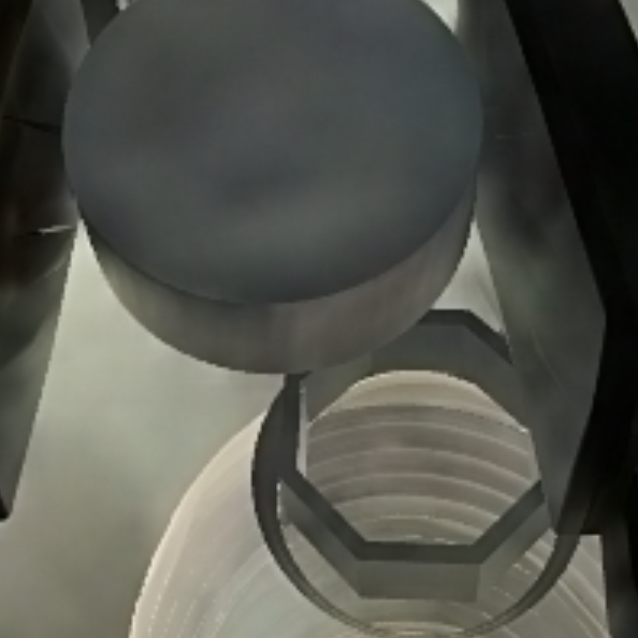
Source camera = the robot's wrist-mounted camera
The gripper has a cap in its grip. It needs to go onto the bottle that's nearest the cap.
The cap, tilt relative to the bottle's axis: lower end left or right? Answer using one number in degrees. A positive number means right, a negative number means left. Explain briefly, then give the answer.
Lower end at (279, 194)
10 mm back along its center line: (270, 118)
If it were straight, that would be at (268, 103)
The difference has a component of 2.5 px right
At about 15.14 px/mm, that's 2.5 / 15.14 = 0.2 mm
Its back end leans asin(0.2 / 10) = 1° that way, so its lower end points left
So: -1
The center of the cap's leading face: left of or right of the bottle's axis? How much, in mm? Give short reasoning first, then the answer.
Lower end at (279, 194), bottle at (417, 426)
Gap along the axis ≈ 16.5 mm
Pushed straight on, it lands at (294, 313)
Its miss has a component of 114.9 px left
Scale that way ≈ 12.56 px/mm
Offset = 114.9 / 12.56 = 9.1 mm
So: 9.1 mm left
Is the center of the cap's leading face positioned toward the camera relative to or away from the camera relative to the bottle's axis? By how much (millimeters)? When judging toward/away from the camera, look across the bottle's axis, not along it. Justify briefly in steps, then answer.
Lower end at (279, 194), bottle at (417, 426)
Gap along the axis ≈ 16.5 mm
Pushed straight on, it lands at (294, 313)
Its miss has a component of 118.4 px away from the camera
Scale that way ≈ 11.2 px/mm
Offset = 118.4 / 11.2 = 10.6 mm
So: 10.6 mm away
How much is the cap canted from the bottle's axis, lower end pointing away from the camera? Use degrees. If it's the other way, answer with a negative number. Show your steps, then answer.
Lower end at (279, 194)
10 mm back along its center line: (270, 118)
If it were straight, that would be at (268, 103)
The difference has a component of 14.6 px toward the camera
At about 11.43 px/mm, that's 14.6 / 11.43 = 1.3 mm
Its back end leans asin(1.3 / 10) = 7° that way, so its lower end points away from the camera
So: 7
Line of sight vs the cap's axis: 30 degrees
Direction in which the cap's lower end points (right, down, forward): [0.07, 0.55, 0.84]
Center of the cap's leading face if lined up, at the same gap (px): (419, 313)
